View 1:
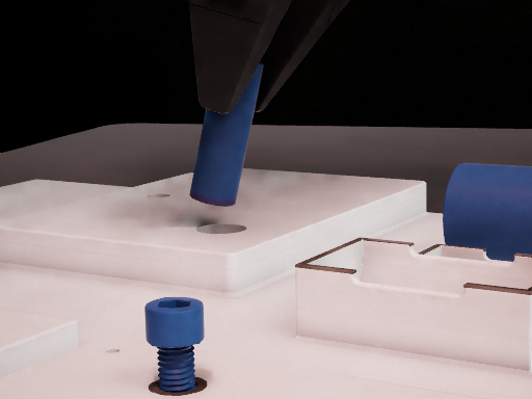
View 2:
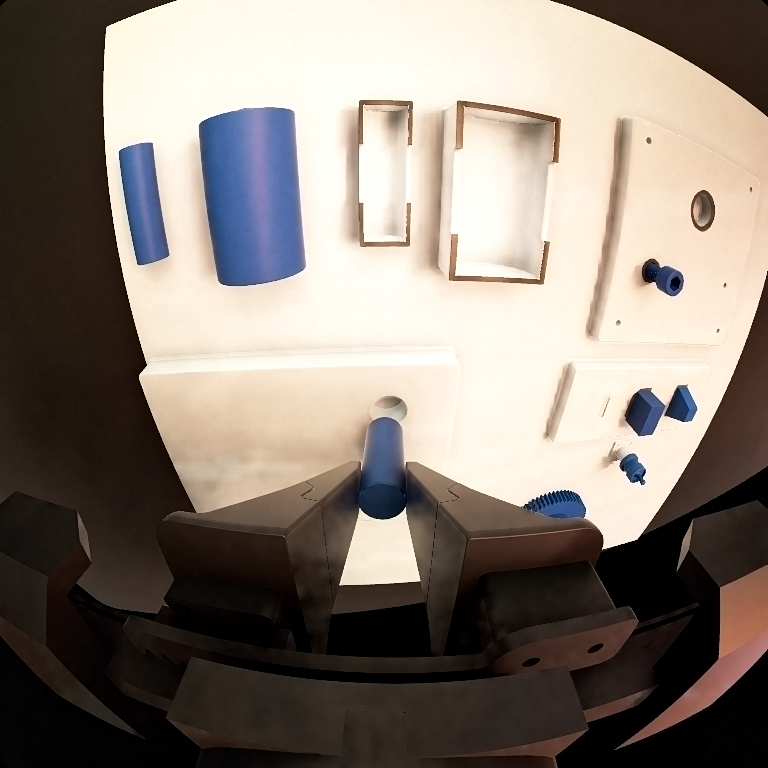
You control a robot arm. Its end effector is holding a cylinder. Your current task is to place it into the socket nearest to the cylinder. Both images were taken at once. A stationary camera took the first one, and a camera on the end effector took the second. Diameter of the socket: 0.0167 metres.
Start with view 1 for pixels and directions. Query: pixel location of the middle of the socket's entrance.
(221, 228)
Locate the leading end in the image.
(212, 200)
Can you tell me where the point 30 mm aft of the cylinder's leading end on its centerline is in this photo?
(229, 114)
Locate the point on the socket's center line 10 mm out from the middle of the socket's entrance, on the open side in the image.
(220, 199)
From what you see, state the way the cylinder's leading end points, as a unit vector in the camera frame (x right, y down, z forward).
[-0.20, 0.96, 0.21]
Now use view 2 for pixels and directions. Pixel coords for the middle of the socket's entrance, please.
(388, 411)
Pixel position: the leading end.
(384, 432)
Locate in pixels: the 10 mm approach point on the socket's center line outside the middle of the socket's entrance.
(390, 425)
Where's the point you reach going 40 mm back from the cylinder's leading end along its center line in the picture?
(382, 486)
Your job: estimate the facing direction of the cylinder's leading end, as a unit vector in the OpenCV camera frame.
[0.02, -0.35, 0.94]
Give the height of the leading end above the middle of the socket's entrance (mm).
9.1 mm
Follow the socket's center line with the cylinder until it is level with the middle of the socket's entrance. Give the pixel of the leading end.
(383, 420)
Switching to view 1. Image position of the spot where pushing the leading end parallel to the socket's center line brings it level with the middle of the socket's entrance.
(213, 226)
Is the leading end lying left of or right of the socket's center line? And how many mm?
Left, 2.8 mm
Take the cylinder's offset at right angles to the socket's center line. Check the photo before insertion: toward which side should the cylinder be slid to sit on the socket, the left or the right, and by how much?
The right, 2.8 mm
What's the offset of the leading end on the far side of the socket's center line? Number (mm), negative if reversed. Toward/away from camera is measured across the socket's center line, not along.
4.8
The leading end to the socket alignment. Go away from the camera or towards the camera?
Towards
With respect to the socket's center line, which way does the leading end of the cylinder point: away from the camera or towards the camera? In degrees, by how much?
Away, 3°
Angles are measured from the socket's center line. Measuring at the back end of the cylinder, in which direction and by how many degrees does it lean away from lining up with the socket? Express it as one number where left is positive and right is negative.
-13°
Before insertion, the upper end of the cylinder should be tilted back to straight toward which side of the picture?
Left
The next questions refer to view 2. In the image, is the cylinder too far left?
Yes
